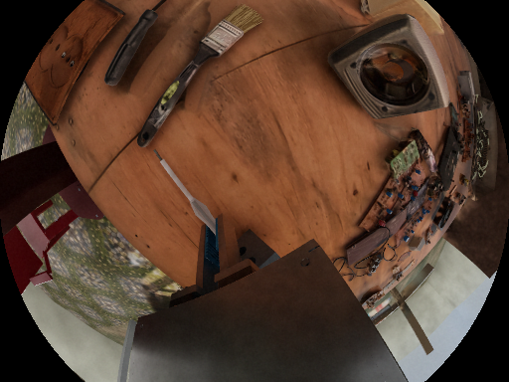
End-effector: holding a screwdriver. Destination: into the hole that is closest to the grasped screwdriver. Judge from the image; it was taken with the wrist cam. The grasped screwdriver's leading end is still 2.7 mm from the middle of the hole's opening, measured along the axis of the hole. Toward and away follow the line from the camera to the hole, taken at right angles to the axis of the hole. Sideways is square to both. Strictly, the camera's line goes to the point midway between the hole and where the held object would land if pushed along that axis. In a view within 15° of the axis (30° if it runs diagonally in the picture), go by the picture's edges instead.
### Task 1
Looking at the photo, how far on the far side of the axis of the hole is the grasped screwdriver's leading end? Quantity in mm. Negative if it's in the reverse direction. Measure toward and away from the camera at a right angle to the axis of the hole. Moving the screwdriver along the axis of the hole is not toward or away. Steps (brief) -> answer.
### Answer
Leading end at (236, 250), hole at (241, 251)
Gap along the axis ≈ 2.7 mm
Pushed straight in, it lands at (238, 252)
Its miss has a component of 1.6 px to the far side
Scale that way ≈ 0.53 px/mm
Offset = 1.6 / 0.53 = 3.0 mm
=> +3.0

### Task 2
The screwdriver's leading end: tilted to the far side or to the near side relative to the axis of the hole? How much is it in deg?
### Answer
Near side, 1°

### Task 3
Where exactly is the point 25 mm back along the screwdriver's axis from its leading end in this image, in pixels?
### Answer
(223, 236)

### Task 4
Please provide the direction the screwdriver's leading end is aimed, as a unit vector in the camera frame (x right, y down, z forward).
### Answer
[0.51, 0.77, 0.39]
